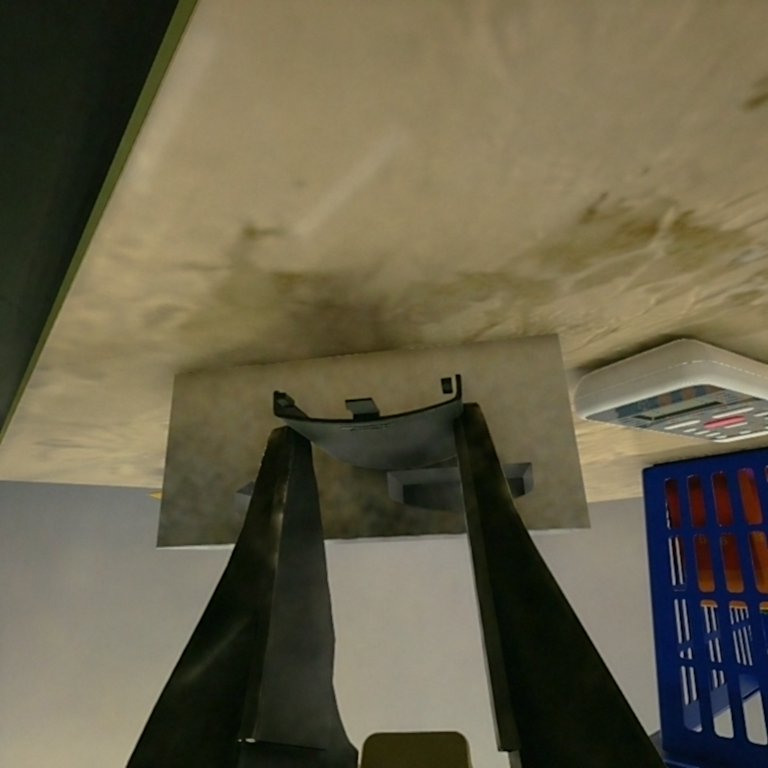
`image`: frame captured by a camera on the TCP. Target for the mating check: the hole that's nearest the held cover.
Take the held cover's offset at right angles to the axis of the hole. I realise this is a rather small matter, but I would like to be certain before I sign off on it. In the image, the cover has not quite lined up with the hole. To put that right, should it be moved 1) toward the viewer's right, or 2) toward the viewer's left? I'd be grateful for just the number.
1

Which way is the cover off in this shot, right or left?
It's off to the left.

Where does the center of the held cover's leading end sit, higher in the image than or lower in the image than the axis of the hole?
Higher

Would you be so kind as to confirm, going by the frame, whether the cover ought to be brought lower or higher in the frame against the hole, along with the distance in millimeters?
Lower, 10.0 mm

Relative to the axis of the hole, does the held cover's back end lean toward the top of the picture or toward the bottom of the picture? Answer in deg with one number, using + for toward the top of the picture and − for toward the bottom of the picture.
0

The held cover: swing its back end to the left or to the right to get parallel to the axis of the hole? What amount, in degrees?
Left, 1 degree
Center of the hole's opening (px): (459, 488)
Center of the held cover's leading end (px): (402, 455)
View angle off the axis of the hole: 7 degrees

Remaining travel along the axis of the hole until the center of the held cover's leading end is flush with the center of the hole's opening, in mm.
Unclear when looking along the axis: roughly 0 to 14 mm. A look from the side would settle it.
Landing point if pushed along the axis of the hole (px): (402, 456)
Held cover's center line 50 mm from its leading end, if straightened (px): (366, 412)
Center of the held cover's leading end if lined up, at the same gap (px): (459, 487)
